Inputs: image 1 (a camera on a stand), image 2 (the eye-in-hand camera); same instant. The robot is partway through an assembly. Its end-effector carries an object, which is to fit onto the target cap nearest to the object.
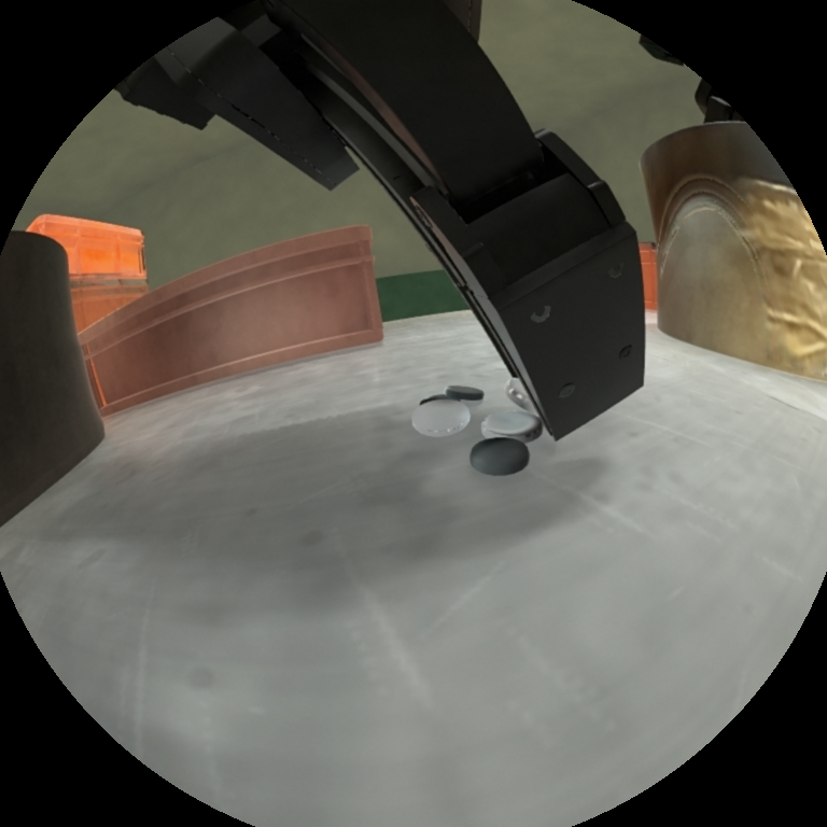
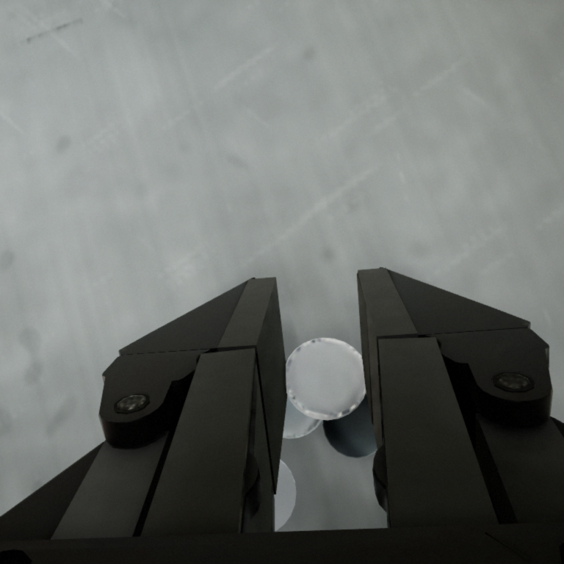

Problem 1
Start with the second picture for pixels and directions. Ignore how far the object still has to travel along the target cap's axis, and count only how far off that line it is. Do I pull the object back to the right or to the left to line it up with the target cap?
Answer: left

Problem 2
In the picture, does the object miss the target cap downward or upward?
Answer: It misses upward in the picture.

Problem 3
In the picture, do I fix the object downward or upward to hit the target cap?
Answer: Fix it downward in the picture.

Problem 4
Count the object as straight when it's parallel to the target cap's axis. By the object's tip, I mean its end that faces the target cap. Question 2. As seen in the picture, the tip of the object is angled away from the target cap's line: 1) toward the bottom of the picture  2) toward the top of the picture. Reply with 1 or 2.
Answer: 1

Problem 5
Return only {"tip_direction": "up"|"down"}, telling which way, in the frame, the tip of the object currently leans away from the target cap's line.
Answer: {"tip_direction": "down"}

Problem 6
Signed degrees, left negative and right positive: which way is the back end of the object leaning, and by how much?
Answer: +3°

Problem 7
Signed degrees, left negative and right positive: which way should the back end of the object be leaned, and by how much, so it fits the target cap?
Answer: -3°
